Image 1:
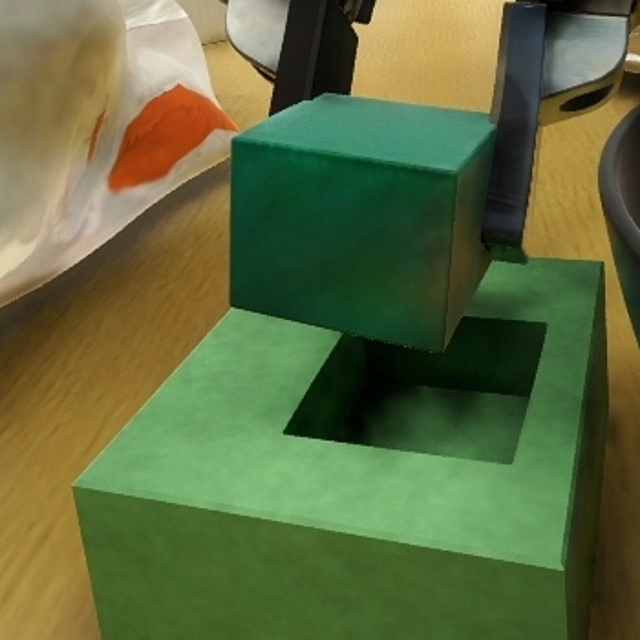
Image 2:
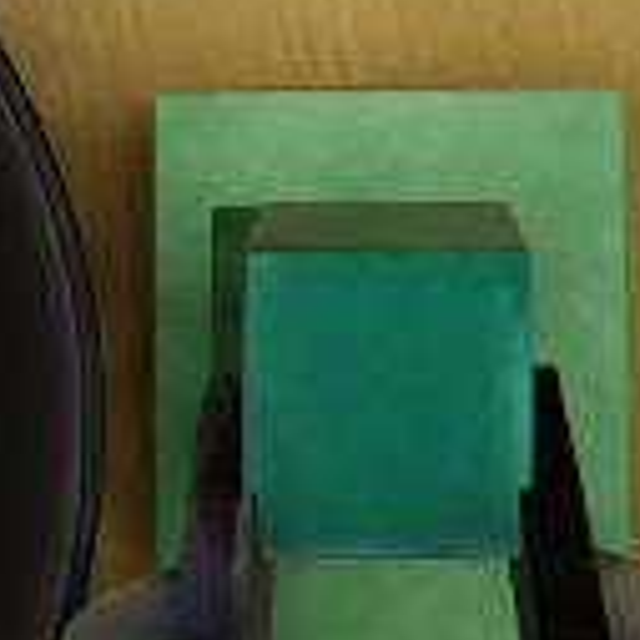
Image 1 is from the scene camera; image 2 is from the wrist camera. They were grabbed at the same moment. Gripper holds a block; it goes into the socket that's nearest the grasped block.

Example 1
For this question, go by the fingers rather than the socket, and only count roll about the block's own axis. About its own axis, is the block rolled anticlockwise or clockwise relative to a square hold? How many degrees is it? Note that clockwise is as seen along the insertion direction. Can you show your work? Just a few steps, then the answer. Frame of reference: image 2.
Across its leading end, its midline runs from (266,334) to (512,337)
Square in the fingers, that would run from (266,340) to (512,331)
So it's rolled about 3° clockwise
So: Clockwise, 3 deg
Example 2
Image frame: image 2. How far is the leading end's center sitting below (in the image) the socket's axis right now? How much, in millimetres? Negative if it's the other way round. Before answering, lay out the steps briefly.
Leading end at (389,335), socket at (332,337)
Gap along the axis ≈ 17.0 mm
Pushed straight in, it lands at (376,308)
Its miss has a component of 27.7 px toward the top of the picture
Scale that way ≈ 7.33 px/mm
Offset = 27.7 / 7.33 = 3.8 mm
So: -3.8
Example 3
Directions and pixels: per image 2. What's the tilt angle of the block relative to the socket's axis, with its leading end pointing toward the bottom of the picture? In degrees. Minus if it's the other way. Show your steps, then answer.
Leading end at (389,335)
20 mm back along its center line: (384,392)
If it were straight, that would be at (408,375)
The difference has a component of 17.8 px toward the bottom of the picture
At about 9.2 px/mm, that's 17.8 / 9.2 = 1.9 mm
Its tail end leans asin(1.9 / 20) = 5° that way, so its leading end points toward the top of the picture
So: -5
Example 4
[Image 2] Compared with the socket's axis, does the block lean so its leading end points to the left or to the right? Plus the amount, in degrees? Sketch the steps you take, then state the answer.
Leading end at (389,335)
20 mm back along its center line: (384,392)
If it were straight, that would be at (408,375)
The difference has a component of 23.7 px to the left
At about 9.08 px/mm, that's 23.7 / 9.08 = 2.6 mm
Its tail end leans asin(2.6 / 20) = 7° that way, so its leading end points to the right
So: Right, 7 deg
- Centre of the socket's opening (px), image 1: (424,373)
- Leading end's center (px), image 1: (370,282)
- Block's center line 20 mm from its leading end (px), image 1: (379,153)
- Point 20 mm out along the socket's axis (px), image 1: (414,255)
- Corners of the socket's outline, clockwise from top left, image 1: (359,307), (548,322), (515,466), (278,434)
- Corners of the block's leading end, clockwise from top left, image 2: (265,198), (513,200), (512,471), (267,467)
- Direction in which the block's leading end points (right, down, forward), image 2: [0.05, -0.07, 1.00]
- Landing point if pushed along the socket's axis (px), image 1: (380,383)
